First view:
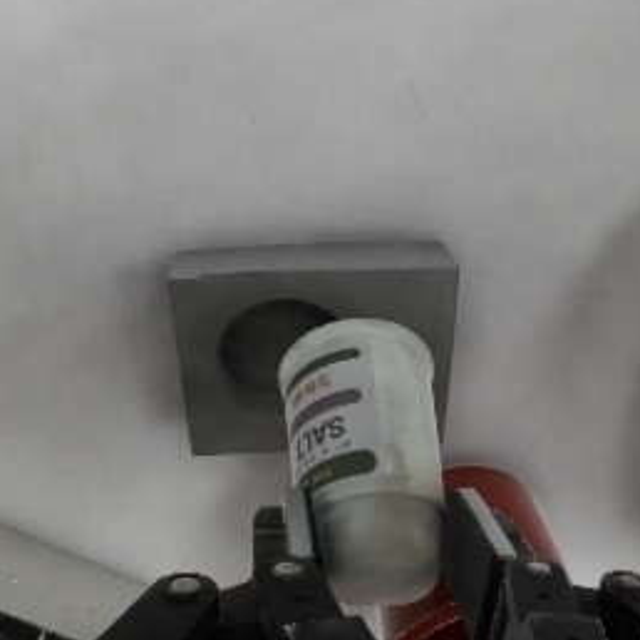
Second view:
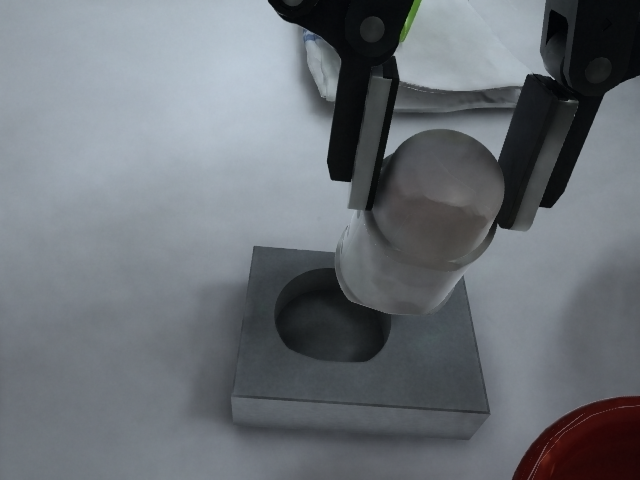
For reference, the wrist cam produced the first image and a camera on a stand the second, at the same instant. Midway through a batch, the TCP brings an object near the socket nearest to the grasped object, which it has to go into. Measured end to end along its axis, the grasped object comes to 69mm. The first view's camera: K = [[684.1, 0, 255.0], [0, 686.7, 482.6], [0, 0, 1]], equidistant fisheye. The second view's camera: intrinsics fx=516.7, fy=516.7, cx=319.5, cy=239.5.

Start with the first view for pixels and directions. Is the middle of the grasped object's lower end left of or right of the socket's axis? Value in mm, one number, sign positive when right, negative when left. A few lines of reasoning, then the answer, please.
Leading end at (355, 371), socket at (284, 363)
Gap along the axis ≈ 22.6 mm
Pushed straight in, it lands at (346, 336)
Its miss has a component of 65.7 px right
Scale that way ≈ 3.12 px/mm
Offset = 65.7 / 3.12 = 21.1 mm
So: 21.1
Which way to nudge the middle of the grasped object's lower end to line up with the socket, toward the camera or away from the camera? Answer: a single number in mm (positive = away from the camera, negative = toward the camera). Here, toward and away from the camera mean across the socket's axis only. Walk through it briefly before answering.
The first view: leading end at (355, 371), socket at (284, 363)
The second view: leading end at (394, 264), socket at (333, 314)
Let g be the gap along the axis, d the offset away from the first view's camera, and s the offset to the right in the first view
s ≈ 21.0 mm
In the first view it looks 3.5 mm out along the axis: 0.48 g + 0.87 d - 0.09 s = 3.5
In the second view it looks 22.3 mm out along the axis: 0.55 g - 0.8 d + 0.23 s = 22.3
Solving: g = 22.6 mm, d = -6.3 mm
So: 6.3
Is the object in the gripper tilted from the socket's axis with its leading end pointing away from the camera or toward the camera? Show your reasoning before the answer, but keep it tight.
If it were straight, the object would be seen about 30° from end-on
It's seen about 50° from end-on
Its tail end leans 50 - 30 = 20° away from the camera, so its leading end points toward the camera
So: Toward
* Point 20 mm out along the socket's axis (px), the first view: (287, 395)
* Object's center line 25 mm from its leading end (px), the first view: (365, 442)
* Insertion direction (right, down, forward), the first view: [0.00, -0.62, 0.78]
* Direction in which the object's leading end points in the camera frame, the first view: [-0.02, -0.86, 0.52]
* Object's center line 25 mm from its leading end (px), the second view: (411, 240)
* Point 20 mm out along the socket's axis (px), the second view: (339, 283)
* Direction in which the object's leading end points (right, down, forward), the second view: [-0.08, 0.36, 0.93]
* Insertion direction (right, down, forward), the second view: [-0.09, 0.66, 0.75]
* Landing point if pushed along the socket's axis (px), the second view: (383, 299)
